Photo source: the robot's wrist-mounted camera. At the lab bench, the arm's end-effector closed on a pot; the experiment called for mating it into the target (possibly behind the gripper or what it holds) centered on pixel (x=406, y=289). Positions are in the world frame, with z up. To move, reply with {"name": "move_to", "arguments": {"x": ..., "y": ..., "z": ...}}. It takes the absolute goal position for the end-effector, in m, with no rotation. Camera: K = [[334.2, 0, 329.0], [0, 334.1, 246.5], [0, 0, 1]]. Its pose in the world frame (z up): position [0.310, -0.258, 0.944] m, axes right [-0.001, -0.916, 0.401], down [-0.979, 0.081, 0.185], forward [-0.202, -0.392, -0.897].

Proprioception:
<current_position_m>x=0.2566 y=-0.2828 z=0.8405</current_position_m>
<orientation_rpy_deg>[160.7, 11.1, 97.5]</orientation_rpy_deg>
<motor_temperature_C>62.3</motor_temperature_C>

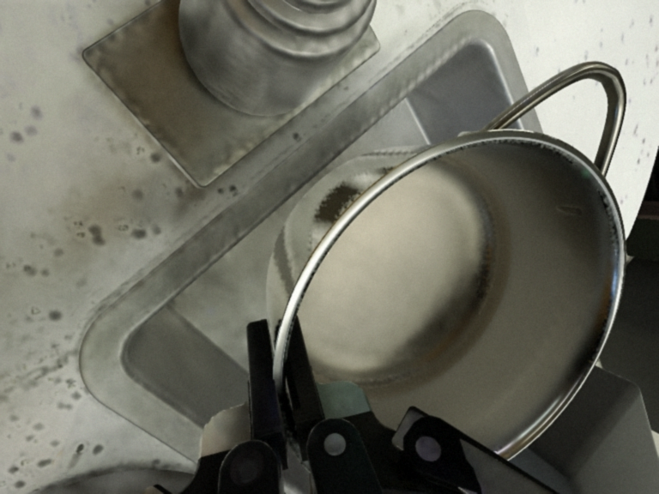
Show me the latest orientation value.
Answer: [160.7, 11.1, 97.5]

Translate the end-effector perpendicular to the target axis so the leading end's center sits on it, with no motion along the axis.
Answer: {"name": "move_to", "arguments": {"x": 0.2434, "y": -0.3011, "z": 0.8405}}

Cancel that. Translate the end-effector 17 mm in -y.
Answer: {"name": "move_to", "arguments": {"x": 0.2566, "y": -0.2998, "z": 0.8405}}
